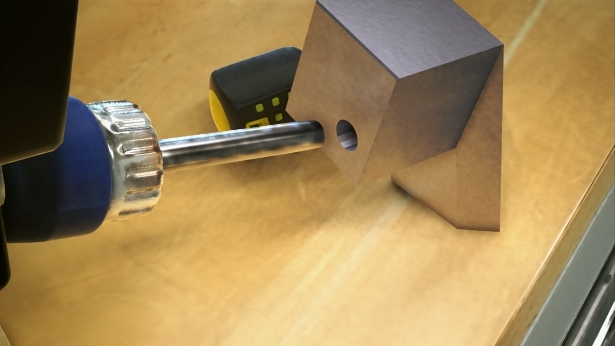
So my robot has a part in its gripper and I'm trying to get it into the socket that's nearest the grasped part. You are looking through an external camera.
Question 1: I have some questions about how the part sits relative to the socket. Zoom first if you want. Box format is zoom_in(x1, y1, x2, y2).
zoom_in(210, 50, 370, 210)
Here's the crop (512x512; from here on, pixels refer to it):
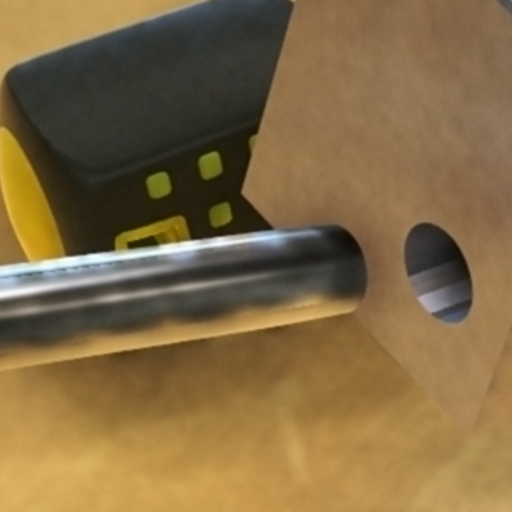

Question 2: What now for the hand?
Tilt the part's tail end 9 degrees down in the image and 5 degrees away from the camera, pivoting on its leading end. Shift the part 3.3 mm down in the image and 1.8 mm towards the camera. Then push it straight in.
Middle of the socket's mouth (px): [438, 273]
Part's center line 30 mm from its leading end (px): [54, 304]
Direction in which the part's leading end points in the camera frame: [0.77, -0.12, 0.62]
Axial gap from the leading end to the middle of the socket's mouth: 8.8 mm
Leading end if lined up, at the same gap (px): [362, 300]
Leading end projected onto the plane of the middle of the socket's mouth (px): [414, 242]
